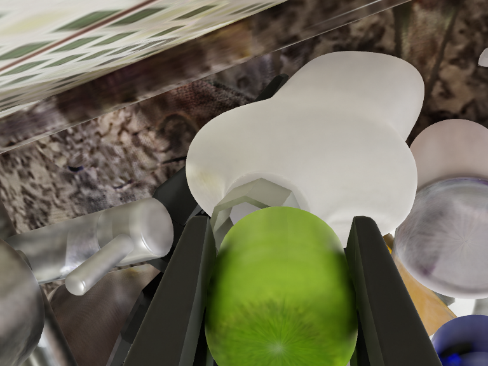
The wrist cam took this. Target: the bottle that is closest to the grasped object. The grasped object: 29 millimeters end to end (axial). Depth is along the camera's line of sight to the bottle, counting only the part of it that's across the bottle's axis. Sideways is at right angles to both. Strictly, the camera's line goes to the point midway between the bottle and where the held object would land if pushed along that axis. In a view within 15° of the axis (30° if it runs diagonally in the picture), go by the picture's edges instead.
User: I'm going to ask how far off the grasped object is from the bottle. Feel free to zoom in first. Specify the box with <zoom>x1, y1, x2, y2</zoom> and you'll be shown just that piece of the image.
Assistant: <zoom>160, 86, 440, 366</zoom>
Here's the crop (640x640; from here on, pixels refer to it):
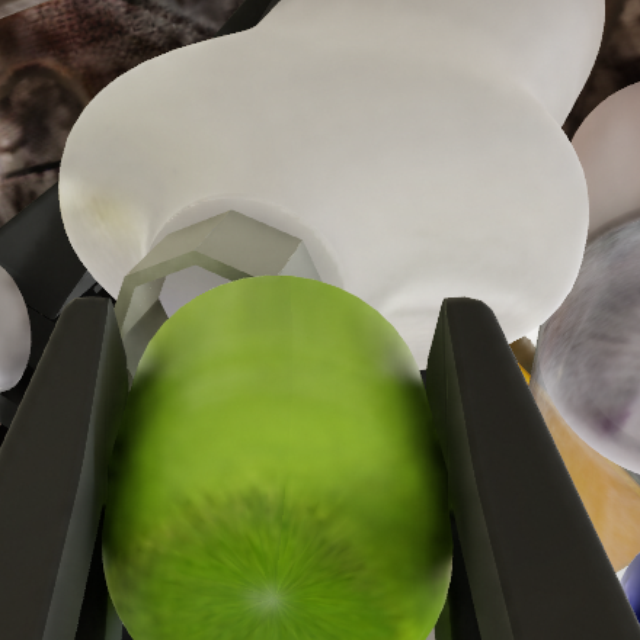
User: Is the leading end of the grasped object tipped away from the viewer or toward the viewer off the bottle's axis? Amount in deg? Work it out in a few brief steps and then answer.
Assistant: Leading end at (277, 411)
20 mm back along its center line: (276, 526)
If it were straight, that would be at (211, 535)
The difference has a component of 37.5 px toward the viewer
At about 11.02 px/mm, that's 37.5 / 11.02 = 3.4 mm
Its back end leans asin(3.4 / 20) = 10° that way, so its leading end points away from the viewer
Final answer: Away, 10 degrees
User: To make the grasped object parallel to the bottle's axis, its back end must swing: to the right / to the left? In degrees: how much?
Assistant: Left, 10 degrees
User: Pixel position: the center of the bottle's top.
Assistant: (201, 351)
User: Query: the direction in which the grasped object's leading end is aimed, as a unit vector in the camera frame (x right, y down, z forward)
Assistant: [0.07, -0.27, 0.96]
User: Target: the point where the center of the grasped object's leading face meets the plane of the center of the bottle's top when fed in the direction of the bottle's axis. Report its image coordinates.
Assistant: (301, 365)
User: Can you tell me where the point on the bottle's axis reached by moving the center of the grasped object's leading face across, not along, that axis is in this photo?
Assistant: (170, 394)
